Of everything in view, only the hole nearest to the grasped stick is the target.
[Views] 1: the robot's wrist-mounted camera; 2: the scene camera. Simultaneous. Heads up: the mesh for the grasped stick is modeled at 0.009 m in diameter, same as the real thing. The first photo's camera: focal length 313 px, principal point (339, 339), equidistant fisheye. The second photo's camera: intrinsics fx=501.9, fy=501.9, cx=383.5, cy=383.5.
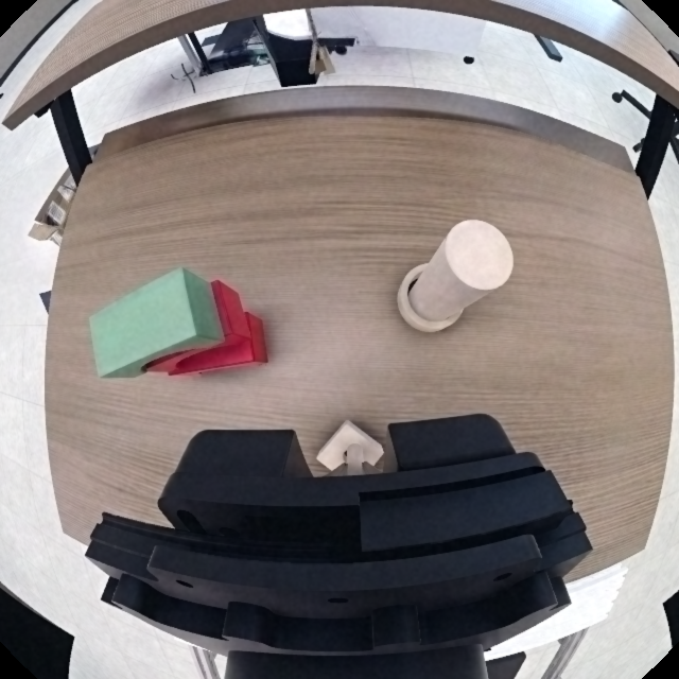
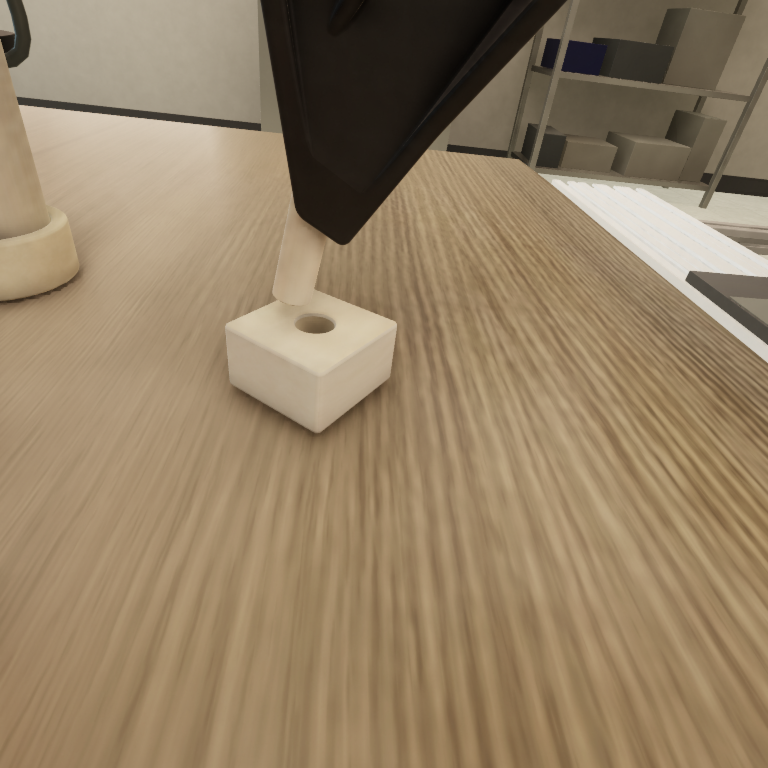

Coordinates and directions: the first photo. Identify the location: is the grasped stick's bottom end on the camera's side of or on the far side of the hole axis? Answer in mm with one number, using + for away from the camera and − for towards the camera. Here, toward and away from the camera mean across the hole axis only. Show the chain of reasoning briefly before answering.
The first photo: leading end at (354, 450), hole at (351, 456)
The second photo: leading end at (291, 297), hole at (315, 322)
Let g be the gap along the axis, d the offset away from the first photo's camera, and s the offset to the right in the first photo
s ≈ 2.0 mm
In the first photo it looks -4.1 mm out along the axis: 0.28 g + 0.96 d - 0.02 s = -4.1
In the second photo it looks 5.4 mm out along the axis: 0.87 g - 0.02 d + 0.48 s = 5.4
Solving: g = 5.0 mm, d = -5.7 mm
=> -5.7
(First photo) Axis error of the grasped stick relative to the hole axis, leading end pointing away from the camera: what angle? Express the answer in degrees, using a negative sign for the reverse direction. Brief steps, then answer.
If it were straight, the grasped stick would be seen about 15° from end-on
It's seen about 26° from end-on
Its back end leans 26 - 15 = 11° away from the camera, so its leading end points towards the camera
=> -11
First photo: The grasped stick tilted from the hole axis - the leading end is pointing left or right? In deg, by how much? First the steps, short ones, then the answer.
Leading end at (354, 450)
20 mm back along its center line: (355, 466)
If it were straight, that would be at (354, 459)
The difference has a component of 1.0 px right
At about 1.95 px/mm, that's 1.0 / 1.95 = 0.5 mm
Its back end leans asin(0.5 / 20) = 1° that way, so its leading end points left
=> Left, 1°
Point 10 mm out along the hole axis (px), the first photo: (350, 461)
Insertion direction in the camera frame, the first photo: [0.05, 0.10, 0.99]
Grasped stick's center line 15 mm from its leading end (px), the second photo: (305, 235)
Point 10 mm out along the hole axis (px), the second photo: (316, 282)
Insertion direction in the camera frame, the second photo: [-0.11, 0.81, 0.58]
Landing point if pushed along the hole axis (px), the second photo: (291, 316)
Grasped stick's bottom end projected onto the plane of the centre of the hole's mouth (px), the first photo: (354, 448)
